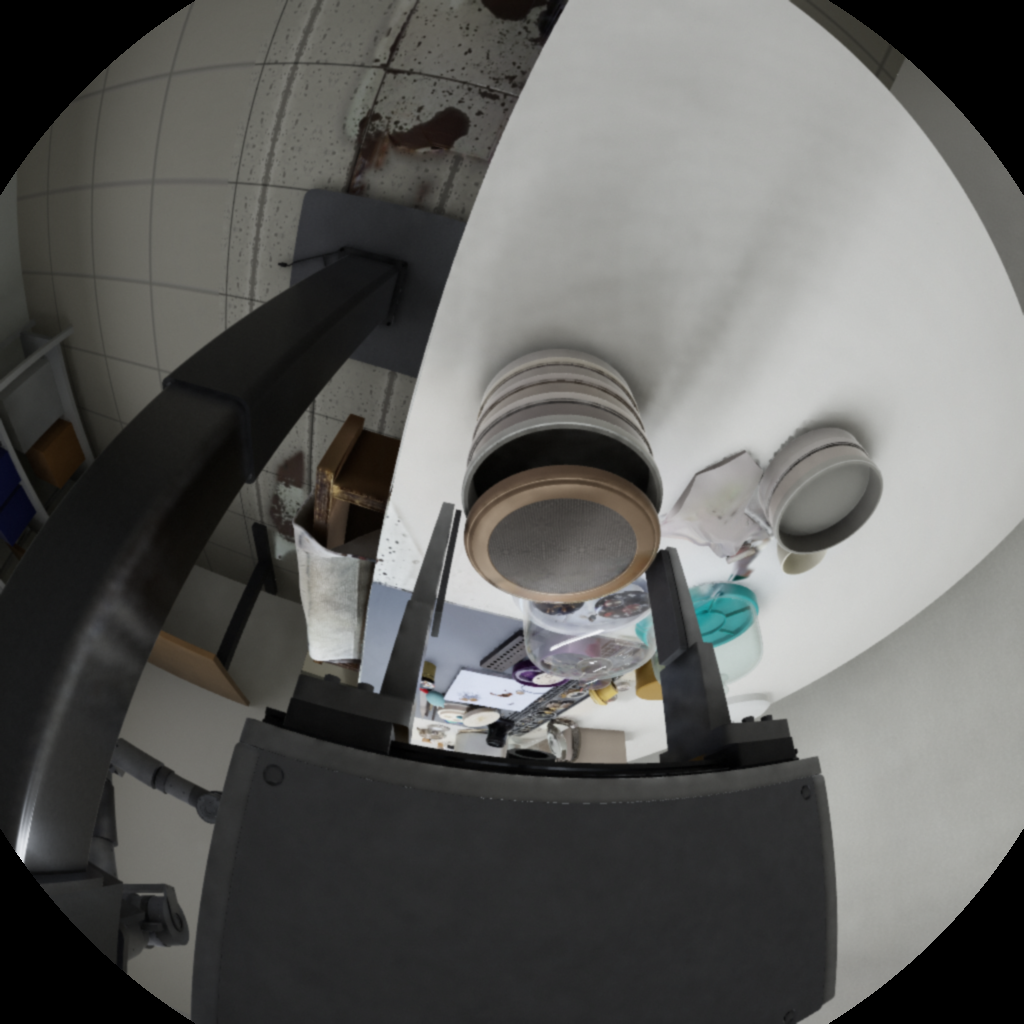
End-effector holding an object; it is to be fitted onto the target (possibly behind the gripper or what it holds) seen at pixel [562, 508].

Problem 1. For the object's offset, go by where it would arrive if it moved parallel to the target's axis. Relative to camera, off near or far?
Far
